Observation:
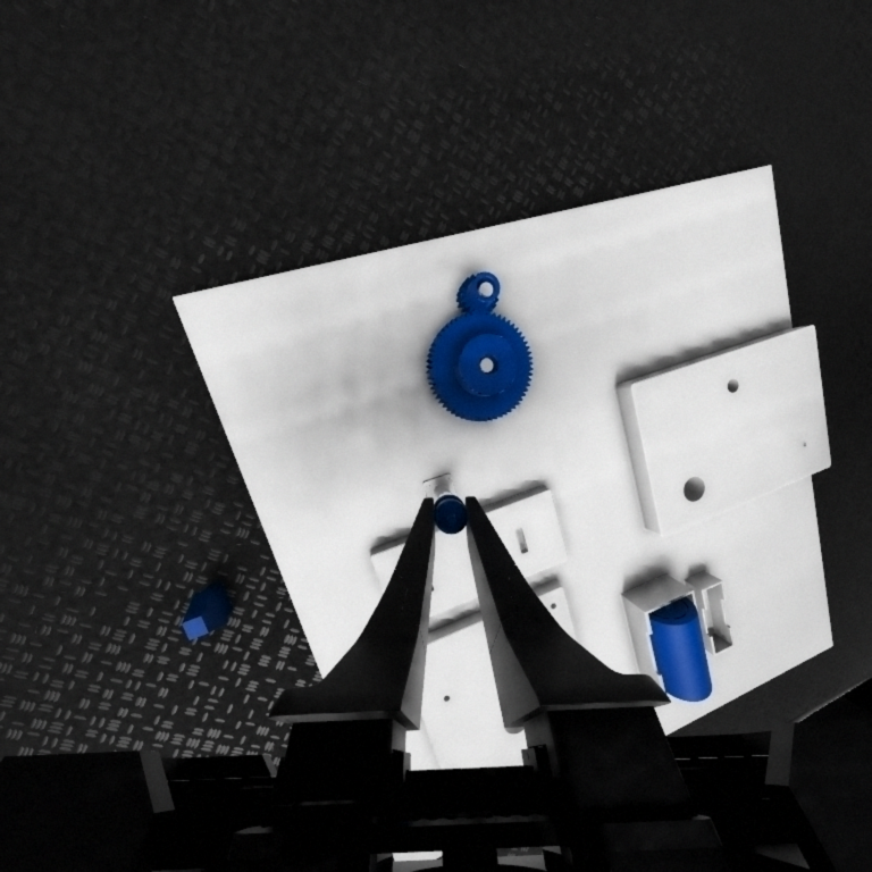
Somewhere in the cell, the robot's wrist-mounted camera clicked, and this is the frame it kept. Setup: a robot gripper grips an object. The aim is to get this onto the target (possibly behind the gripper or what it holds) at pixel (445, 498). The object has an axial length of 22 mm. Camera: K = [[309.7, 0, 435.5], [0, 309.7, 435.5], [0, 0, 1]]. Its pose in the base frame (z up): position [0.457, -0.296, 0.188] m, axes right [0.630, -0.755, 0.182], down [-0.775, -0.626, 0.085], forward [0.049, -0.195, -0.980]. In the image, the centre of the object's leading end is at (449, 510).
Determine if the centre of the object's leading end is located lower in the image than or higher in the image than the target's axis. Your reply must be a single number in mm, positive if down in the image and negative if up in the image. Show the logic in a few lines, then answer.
Leading end at (449, 510), target at (445, 498)
Gap along the axis ≈ 31.4 mm
Pushed straight on, it lands at (436, 492)
Its miss has a component of 6.5 px up in the image
Scale that way ≈ 1.77 px/mm
Offset = 6.5 / 1.77 = 3.7 mm
Final answer: -3.7

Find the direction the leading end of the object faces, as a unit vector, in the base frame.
[-0.01, -0.21, -0.98]

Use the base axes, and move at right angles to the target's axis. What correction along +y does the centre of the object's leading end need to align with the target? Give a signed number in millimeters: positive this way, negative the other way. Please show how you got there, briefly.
Move right ≈ 5.4 mm, along [0.64, -0.77, 0.00]
Move down in the image ≈ 3.7 mm, along [-0.77, -0.64, 0.00]
y: 5.4 × -0.77 + 3.7 × -0.64 = -6.5 mm
Final answer: -6.5

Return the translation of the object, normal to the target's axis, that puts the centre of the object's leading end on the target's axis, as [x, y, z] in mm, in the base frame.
[0.6, -6.5, 0.0]

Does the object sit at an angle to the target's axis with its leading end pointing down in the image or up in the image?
down

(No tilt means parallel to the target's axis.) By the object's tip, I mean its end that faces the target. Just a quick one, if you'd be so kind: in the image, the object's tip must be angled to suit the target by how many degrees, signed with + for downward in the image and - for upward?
-8°

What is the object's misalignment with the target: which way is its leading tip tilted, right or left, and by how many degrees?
Right, 9 degrees

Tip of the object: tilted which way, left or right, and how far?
9° to the right
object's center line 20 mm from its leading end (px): (452, 520)
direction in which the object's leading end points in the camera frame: [-0.02, 0.06, 1.00]
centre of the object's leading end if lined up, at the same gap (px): (460, 517)
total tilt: 12°
